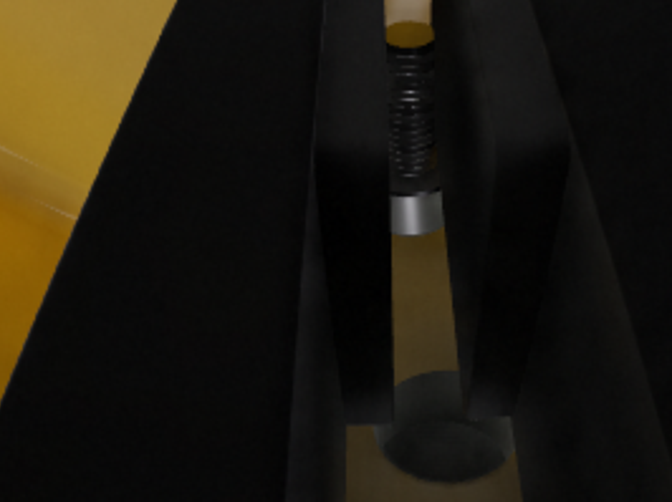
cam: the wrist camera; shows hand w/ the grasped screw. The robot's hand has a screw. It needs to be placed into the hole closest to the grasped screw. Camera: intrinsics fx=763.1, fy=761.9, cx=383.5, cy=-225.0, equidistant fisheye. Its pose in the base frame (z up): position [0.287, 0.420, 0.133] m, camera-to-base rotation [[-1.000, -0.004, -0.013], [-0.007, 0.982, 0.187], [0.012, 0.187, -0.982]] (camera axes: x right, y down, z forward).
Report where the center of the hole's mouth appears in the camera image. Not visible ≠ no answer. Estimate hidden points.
[447, 424]
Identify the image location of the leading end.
[409, 206]
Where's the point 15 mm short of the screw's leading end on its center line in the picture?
[408, 88]
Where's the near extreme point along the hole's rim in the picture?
[444, 483]
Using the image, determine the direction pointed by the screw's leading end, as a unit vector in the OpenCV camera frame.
[0.02, 0.98, 0.18]
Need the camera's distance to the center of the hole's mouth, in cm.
9.1 cm
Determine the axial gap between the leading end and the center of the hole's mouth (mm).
23.3 mm
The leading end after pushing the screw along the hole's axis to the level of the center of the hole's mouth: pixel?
[404, 340]
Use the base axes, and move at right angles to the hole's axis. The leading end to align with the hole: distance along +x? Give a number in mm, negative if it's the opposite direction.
-4.2
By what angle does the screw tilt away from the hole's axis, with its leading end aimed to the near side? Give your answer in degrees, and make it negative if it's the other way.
0
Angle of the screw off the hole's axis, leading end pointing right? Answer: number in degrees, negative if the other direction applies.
1
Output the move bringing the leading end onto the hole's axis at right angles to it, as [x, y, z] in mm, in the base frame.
[-4.2, 0.0, 12.6]
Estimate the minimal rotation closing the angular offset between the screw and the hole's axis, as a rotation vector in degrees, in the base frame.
[0, 0, -1]
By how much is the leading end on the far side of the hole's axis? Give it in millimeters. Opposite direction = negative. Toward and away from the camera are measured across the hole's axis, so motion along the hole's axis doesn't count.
12.1
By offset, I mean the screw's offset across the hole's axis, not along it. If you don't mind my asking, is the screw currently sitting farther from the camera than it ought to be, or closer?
farther
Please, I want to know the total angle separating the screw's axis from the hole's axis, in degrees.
1 deg
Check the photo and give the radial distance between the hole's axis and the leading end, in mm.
13.3 mm
